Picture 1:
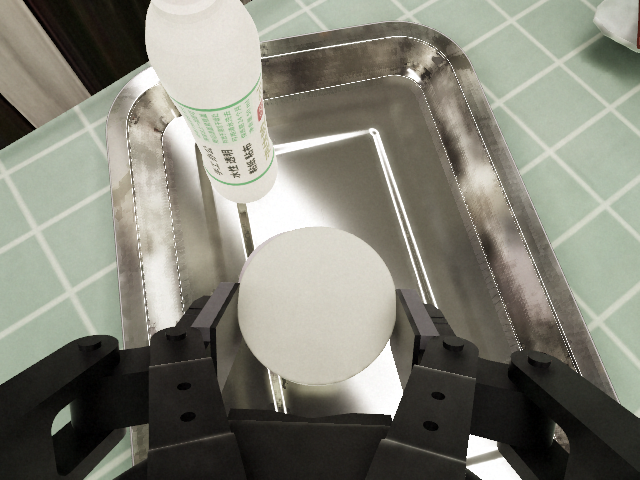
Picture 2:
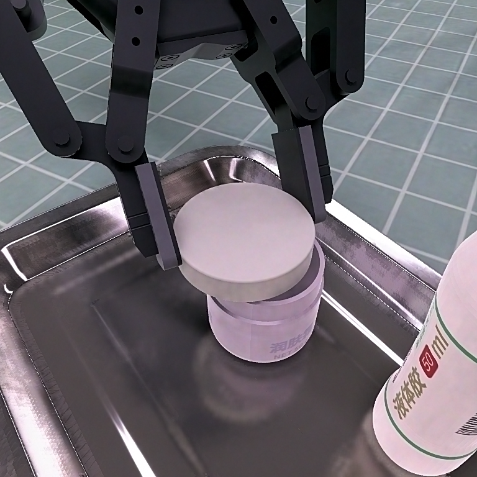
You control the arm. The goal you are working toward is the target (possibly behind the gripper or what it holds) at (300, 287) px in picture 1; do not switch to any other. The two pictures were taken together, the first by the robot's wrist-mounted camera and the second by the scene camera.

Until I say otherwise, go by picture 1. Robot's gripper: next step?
Move the held object 6.0 mm left and 7.3 mm up in the image. Then slide it straight on.
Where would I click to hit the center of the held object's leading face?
(317,307)
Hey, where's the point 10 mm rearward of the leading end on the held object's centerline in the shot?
(316,301)
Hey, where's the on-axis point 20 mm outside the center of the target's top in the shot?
(298,272)
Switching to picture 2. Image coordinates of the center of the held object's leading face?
(243,247)
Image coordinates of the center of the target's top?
(265,257)
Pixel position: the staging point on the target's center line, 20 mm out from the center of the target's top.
(268,219)
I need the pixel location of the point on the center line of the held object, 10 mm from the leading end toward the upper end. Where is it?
(243,228)
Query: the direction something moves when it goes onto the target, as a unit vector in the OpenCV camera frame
[0.00, 0.69, 0.72]
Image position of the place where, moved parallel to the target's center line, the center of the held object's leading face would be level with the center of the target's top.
(243,249)
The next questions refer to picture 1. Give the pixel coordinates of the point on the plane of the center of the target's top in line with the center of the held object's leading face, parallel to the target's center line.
(317,307)
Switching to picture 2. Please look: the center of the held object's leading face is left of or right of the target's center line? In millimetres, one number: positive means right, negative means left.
-8.7
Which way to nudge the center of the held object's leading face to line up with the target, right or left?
Right
